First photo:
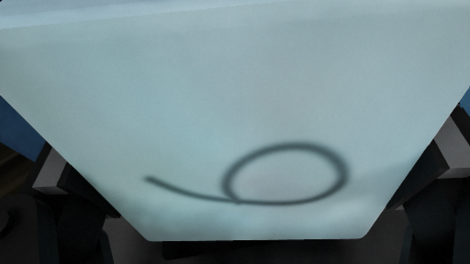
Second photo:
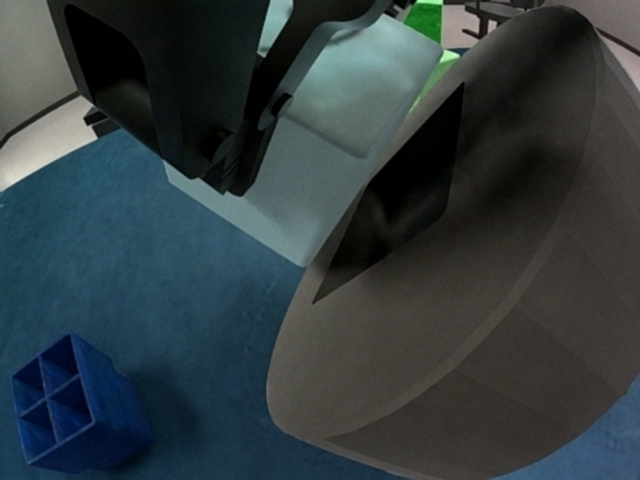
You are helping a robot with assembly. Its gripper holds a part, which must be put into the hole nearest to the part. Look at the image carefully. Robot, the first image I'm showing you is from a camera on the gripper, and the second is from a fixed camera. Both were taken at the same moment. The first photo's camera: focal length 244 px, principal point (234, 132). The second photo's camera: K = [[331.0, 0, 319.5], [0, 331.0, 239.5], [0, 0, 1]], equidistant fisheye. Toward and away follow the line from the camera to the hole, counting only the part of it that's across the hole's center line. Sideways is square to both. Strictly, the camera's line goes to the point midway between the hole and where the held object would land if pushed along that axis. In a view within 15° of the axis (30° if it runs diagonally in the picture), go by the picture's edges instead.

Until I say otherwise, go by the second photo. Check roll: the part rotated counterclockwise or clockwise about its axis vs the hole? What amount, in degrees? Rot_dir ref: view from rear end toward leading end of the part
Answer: clockwise, 7 deg
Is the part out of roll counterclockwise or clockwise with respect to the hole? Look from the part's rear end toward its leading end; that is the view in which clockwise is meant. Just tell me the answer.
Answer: clockwise
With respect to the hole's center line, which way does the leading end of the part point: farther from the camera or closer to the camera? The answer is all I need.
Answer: closer
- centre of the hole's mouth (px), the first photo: (240, 160)
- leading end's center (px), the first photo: (249, 154)
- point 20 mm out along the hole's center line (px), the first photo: (232, 136)
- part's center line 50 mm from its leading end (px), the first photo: (240, 39)
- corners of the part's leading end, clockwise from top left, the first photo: (182, 104), (315, 96), (364, 240), (146, 243)
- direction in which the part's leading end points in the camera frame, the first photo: [0.09, 0.69, 0.72]
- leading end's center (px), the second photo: (376, 161)
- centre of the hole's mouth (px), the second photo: (390, 192)
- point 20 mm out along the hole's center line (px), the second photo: (343, 159)
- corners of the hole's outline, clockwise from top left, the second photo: (464, 79), (445, 215), (310, 306), (367, 182)
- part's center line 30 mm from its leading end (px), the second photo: (304, 117)
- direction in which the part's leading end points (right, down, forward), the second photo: [0.84, 0.55, -0.04]
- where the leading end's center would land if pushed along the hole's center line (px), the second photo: (399, 177)
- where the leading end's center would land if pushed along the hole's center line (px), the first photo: (252, 165)
